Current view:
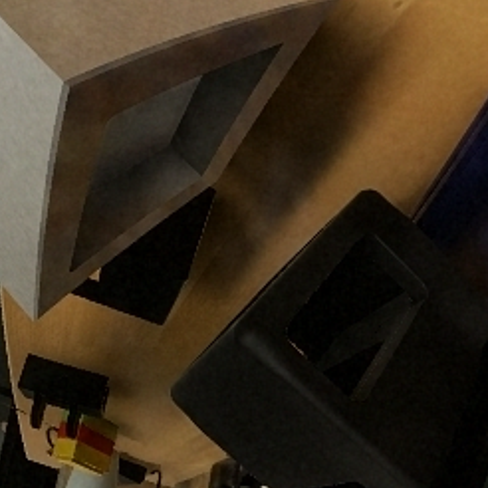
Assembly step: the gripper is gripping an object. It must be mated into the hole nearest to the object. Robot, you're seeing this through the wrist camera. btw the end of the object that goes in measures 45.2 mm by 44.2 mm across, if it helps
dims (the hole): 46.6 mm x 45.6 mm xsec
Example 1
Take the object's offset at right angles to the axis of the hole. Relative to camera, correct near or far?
Near
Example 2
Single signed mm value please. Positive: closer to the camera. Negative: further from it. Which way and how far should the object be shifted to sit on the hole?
2.9
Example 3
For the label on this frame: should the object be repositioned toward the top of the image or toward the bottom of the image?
Top
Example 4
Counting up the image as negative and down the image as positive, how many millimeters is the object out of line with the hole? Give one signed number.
+6.7 mm
